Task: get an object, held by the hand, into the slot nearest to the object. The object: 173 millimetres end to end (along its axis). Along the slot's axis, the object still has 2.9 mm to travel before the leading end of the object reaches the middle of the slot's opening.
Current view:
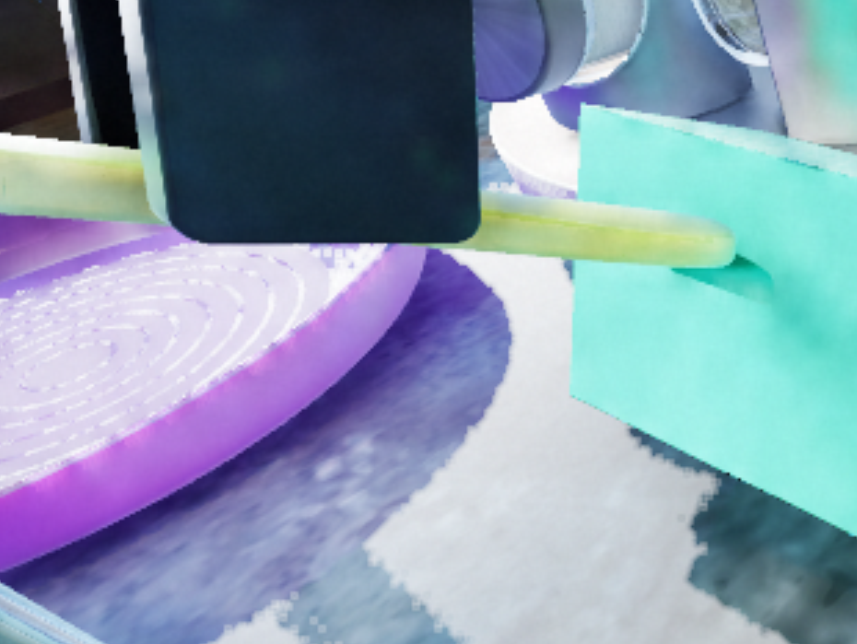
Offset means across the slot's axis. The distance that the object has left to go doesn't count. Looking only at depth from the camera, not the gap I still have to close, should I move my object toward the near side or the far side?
Toward the far side.
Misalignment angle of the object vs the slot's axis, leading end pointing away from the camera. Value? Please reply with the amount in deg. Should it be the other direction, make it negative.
-2
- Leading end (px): [719, 237]
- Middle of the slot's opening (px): [719, 267]
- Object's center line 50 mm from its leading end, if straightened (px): [289, 234]
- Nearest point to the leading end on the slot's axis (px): [703, 268]
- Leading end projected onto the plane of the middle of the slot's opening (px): [735, 238]
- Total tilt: 4°
